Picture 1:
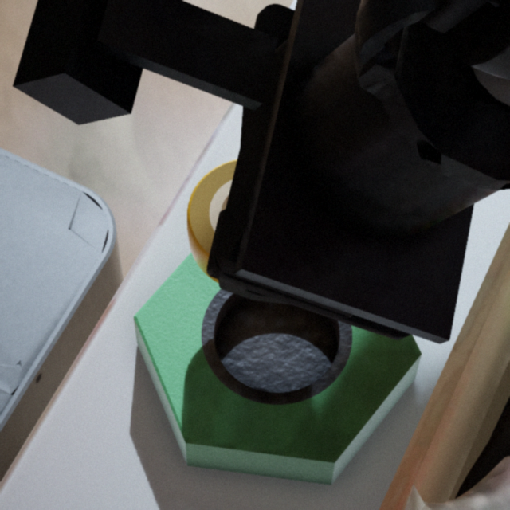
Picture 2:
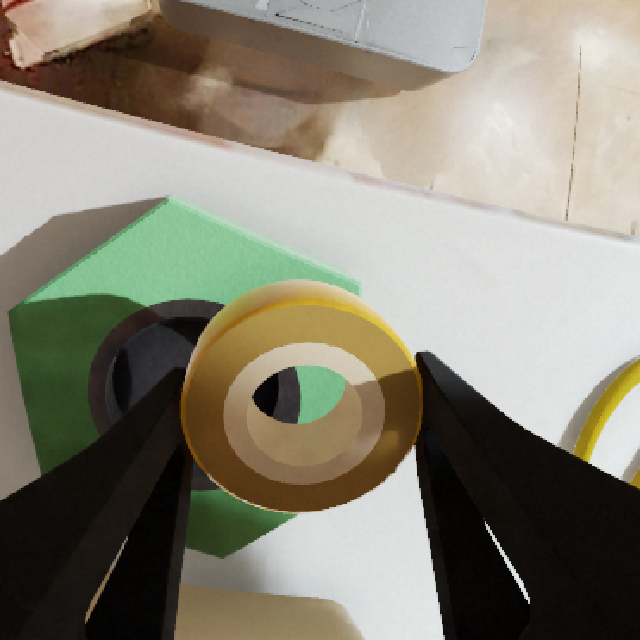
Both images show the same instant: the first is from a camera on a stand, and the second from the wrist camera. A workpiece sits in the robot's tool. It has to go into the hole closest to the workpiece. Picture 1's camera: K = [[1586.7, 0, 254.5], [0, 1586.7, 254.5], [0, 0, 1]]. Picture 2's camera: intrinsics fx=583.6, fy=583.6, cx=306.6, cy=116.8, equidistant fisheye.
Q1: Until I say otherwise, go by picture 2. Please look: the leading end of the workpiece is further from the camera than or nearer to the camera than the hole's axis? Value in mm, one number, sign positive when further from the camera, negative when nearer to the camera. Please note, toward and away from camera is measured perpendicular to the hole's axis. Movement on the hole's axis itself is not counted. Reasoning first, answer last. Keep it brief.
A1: Picture 2: leading end at (296, 380), hole at (193, 401)
Picture 1: leading end at (250, 235), hole at (276, 334)
Let g be the gap along the axis, d the offset away from picture 2's camera, and s the offset to the right in picture 2
s ≈ 23.4 mm
In picture 2 it looks -6.5 mm out along the axis: 0.39 g + 0.9 d - 0.18 s = -6.5
In picture 1 it looks 33.6 mm out along the axis: 0.41 g - 0.1 d + 0.9 s = 33.6
Solving: g = 27.1 mm, d = -14.3 mm
=> -14.3
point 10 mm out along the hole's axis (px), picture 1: (277, 322)
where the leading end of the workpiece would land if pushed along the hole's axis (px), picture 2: (283, 343)
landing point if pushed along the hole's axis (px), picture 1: (249, 270)
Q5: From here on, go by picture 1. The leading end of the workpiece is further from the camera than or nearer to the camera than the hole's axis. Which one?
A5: further
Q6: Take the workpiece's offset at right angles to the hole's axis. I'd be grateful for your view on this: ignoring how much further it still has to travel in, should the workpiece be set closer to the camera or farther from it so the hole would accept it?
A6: closer
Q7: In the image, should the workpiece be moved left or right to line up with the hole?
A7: Right
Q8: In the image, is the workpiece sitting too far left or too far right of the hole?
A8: Left
